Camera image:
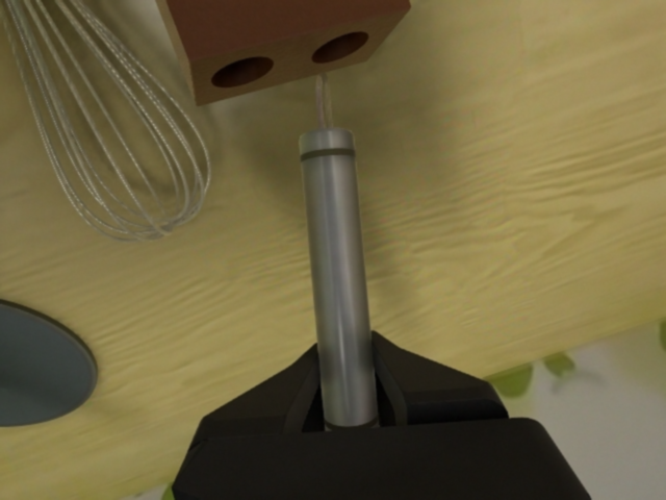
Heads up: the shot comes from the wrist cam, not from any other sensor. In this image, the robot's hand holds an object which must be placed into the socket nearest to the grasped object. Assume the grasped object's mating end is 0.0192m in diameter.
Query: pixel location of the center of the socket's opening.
(340,48)
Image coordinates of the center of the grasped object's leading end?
(320,73)
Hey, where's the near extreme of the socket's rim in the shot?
(337,37)
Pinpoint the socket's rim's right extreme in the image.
(368,36)
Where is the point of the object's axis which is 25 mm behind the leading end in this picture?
(327,147)
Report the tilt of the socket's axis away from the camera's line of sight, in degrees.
72
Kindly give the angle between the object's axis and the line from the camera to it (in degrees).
68
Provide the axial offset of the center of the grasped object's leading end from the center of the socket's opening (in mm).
5
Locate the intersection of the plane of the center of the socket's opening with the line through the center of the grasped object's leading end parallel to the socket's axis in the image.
(315,59)
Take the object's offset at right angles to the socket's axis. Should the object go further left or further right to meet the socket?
right
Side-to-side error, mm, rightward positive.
-9 mm
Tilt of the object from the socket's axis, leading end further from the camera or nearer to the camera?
further
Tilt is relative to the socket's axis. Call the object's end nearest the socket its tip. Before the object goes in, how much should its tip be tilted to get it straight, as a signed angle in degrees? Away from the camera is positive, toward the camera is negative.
-7°
